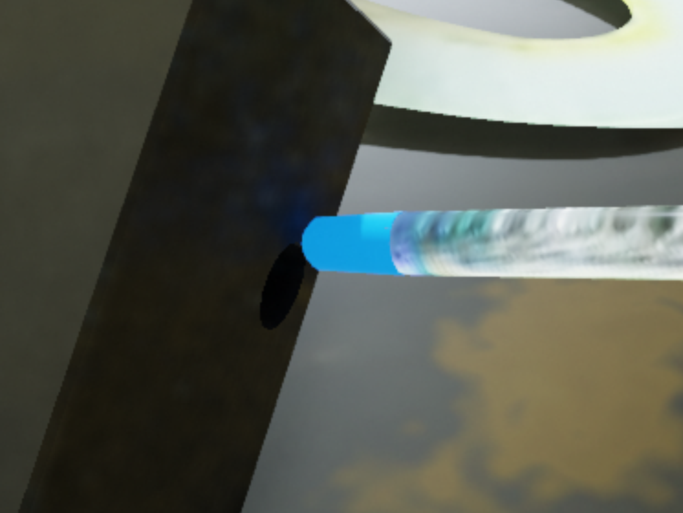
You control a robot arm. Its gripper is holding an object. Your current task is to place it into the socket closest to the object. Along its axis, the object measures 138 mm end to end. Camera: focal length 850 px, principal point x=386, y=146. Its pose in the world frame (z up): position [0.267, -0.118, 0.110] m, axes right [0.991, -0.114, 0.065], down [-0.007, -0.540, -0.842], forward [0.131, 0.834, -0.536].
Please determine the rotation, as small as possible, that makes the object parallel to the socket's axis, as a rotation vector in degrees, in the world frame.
[11, 19, 0]

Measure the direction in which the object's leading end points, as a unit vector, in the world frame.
[-0.79, 0.48, -0.37]

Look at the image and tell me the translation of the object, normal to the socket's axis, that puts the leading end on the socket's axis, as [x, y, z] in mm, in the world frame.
[-2.1, -3.5, -5.7]

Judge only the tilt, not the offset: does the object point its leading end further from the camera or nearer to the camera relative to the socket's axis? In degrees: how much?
Further, 15.7 deg

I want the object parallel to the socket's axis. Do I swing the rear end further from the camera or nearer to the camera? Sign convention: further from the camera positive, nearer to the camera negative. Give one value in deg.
15.7

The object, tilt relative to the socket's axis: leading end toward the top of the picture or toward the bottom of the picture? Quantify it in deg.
Down, 15.1 deg

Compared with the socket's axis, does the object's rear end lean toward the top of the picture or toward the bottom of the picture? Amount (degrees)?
Up, 15.1 deg

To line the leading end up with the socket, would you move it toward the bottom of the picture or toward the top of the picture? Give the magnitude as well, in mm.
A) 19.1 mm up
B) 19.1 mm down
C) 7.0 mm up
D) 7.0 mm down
D
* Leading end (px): x=311, y=243
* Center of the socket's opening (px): x=283, y=286
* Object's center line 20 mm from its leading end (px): x=438, y=243
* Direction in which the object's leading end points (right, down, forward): [-0.87, 0.06, 0.50]
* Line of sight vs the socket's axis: 68.0 deg
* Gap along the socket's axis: 2.2 mm
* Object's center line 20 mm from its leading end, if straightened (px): x=443, y=289
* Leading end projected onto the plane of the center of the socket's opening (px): x=297, y=238
